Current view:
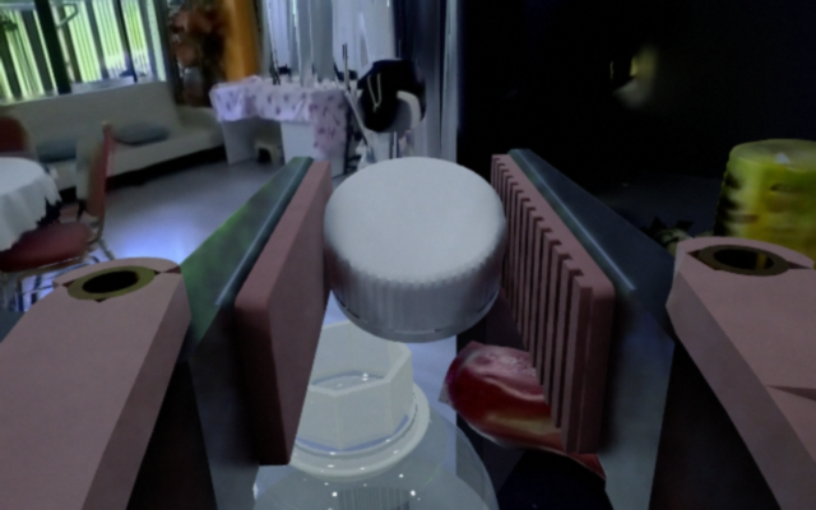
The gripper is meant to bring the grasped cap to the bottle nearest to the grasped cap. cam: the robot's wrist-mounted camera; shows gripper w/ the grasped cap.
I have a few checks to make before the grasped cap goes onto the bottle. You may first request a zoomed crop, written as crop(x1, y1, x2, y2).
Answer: crop(170, 50, 590, 470)
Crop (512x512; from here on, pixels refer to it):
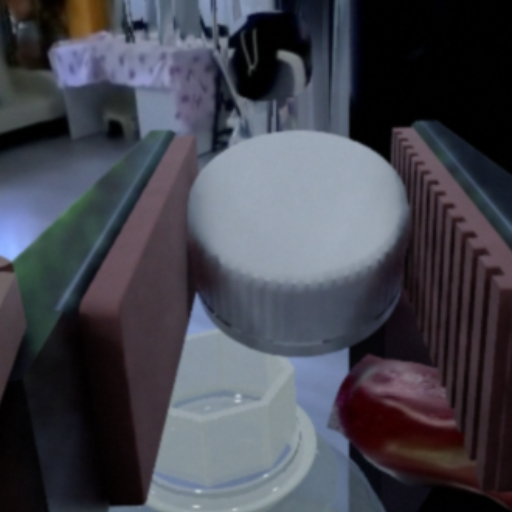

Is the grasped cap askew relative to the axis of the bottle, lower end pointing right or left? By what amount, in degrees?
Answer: Right, 1°

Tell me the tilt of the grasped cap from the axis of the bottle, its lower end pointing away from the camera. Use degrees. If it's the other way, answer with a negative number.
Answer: 23

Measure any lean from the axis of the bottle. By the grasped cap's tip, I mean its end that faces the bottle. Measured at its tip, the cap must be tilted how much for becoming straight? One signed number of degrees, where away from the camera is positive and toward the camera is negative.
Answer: -23°

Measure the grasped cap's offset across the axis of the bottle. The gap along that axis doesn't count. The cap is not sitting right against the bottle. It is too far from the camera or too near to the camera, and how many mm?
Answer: Too far from the camera, by 1.8 mm.
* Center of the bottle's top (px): [211, 370]
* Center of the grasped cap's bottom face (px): [298, 271]
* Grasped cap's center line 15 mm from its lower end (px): [297, 196]
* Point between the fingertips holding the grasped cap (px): [295, 195]
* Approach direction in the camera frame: [0.03, 0.91, 0.41]
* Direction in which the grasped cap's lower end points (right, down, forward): [0.02, 0.67, 0.74]

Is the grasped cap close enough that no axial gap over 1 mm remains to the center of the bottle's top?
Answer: No
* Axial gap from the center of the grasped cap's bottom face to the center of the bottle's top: 14.9 mm
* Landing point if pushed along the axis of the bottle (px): [301, 357]
